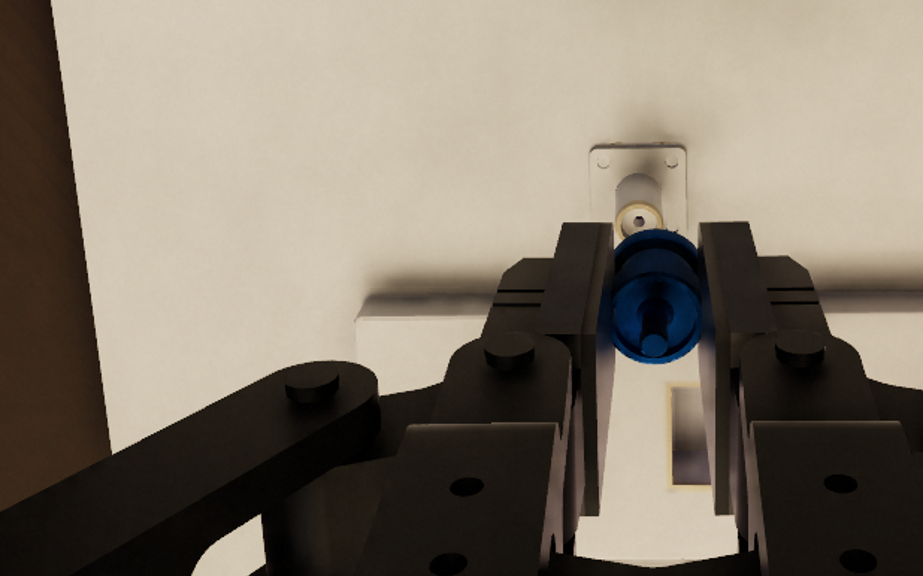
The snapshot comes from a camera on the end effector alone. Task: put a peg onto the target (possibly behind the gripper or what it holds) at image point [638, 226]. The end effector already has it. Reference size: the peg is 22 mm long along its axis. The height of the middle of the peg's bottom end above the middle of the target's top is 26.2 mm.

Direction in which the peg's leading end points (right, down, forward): [0.00, -0.28, 0.96]
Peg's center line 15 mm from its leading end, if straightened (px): [656, 317]
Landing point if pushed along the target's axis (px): [656, 208]

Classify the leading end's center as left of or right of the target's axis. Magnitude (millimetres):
2.9 mm right

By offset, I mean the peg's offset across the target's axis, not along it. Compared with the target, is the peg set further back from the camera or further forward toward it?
Further forward

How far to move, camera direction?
3.2 mm away from the camera.
